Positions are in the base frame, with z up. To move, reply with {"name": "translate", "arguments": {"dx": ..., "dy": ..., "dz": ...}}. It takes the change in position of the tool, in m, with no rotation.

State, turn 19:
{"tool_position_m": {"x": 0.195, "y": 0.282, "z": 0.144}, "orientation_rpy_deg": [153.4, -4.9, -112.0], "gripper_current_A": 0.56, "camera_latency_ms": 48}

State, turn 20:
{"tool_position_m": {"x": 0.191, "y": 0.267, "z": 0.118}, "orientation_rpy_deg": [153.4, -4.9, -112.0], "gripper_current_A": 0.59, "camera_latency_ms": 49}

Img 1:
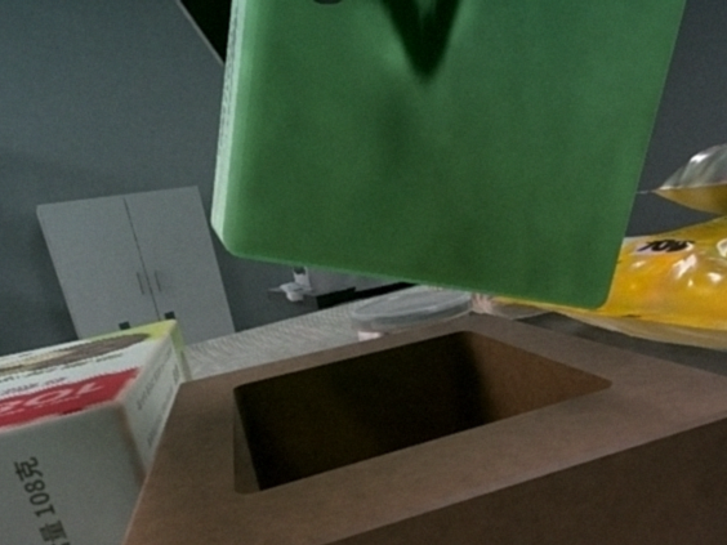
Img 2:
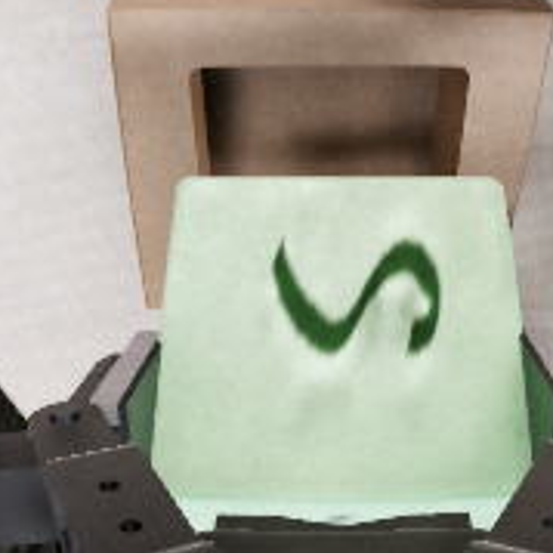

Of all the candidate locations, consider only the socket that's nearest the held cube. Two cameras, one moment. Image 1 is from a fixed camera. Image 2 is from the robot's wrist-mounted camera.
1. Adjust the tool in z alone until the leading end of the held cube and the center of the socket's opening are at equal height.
{"name": "translate", "arguments": {"dx": 0.000, "dy": 0.000, "dz": -0.027}}
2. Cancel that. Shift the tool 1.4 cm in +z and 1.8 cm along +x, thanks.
{"name": "translate", "arguments": {"dx": 0.018, "dy": 0.000, "dz": 0.014}}
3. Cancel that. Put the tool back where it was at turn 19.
{"name": "translate", "arguments": {"dx": 0.004, "dy": 0.015, "dz": 0.026}}
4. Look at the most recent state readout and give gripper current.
0.59 A
